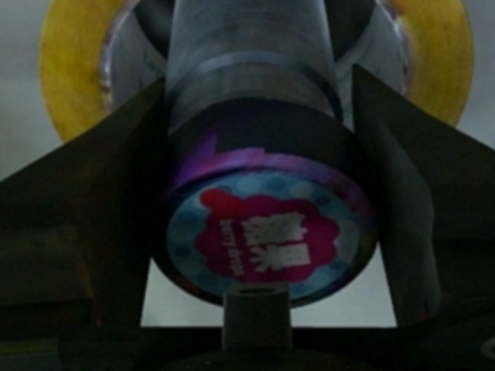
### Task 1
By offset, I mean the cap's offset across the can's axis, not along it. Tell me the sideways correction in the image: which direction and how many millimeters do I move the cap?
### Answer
Left, 1.9 mm

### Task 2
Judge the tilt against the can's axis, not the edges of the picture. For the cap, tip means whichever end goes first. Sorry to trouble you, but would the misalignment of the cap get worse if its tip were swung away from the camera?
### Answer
No

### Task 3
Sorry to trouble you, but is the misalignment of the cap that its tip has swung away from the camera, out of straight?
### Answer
No

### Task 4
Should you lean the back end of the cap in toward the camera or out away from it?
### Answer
toward
